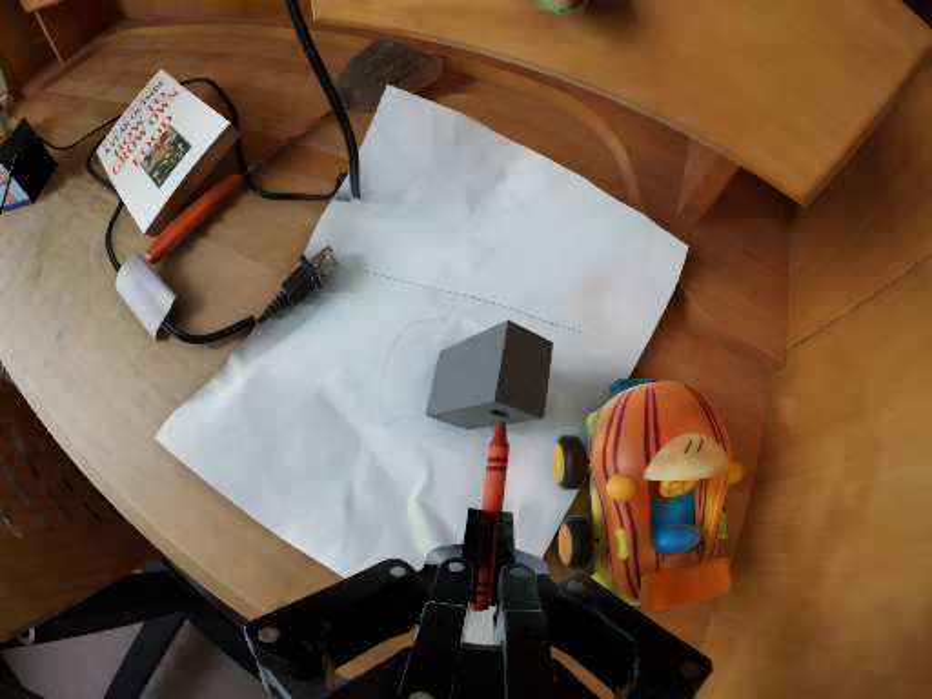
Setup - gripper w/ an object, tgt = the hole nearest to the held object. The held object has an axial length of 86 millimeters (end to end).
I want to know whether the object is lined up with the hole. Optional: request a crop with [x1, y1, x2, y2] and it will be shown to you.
[410, 370, 600, 560]
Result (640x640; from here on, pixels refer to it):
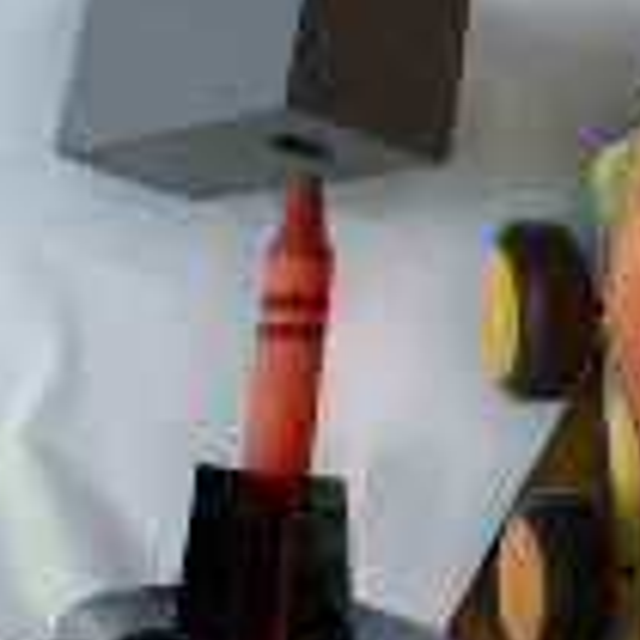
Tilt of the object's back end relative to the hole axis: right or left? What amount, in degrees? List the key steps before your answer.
Leading end at (309, 173)
50 mm back along its center line: (267, 542)
If it were straight, that would be at (242, 539)
The difference has a component of 25.3 px right
At about 7.74 px/mm, that's 25.3 / 7.74 = 3.3 mm
Its back end leans asin(3.3 / 50) = 4° that way, so its leading end points left
Answer: 4° right
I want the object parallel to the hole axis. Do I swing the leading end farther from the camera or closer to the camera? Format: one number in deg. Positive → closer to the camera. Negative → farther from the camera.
-2
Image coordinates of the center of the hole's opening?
(308, 148)
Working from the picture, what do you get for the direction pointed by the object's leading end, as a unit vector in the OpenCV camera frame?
[0.12, -0.93, 0.35]
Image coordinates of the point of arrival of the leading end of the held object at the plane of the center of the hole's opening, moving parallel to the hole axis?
(311, 164)
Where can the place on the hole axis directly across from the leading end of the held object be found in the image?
(307, 158)
